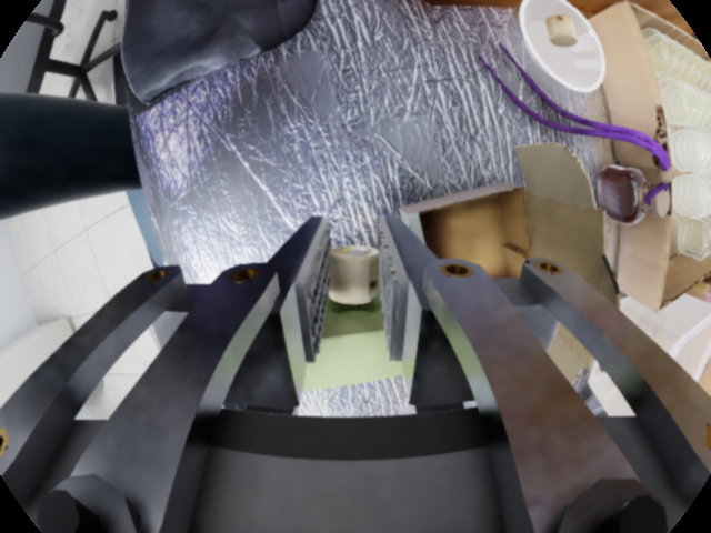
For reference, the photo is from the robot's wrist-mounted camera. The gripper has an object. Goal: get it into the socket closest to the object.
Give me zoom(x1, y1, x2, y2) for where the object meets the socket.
zoom(260, 220, 410, 370)
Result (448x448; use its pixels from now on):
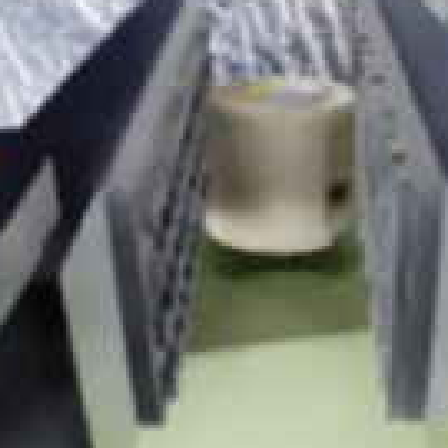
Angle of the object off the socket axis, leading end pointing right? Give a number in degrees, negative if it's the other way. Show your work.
Leading end at [280, 224]
10 mm back along its center line: [280, 146]
If it were straight, that would be at [278, 147]
The difference has a component of 2.2 px right
At about 8.43 px/mm, that's 2.2 / 8.43 = 0.3 mm
Its rear end leans asin(0.3 / 10) = 2° that way, so its leading end points left
So: -2
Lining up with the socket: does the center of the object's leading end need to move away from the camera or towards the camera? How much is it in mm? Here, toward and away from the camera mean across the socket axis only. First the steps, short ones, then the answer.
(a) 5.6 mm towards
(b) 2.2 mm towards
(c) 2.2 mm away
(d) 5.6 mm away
Leading end at [280, 224], socket at [282, 245]
Gap along the axis ≈ 5.5 mm
Pushed straight in, it lands at [282, 264]
Its miss has a component of 19.2 px towards the camera
Scale that way ≈ 3.42 px/mm
Offset = 19.2 / 3.42 = 5.6 mm
So: d
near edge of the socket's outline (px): [283, 287]
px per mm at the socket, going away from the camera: 3.3
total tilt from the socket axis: 2 degrees
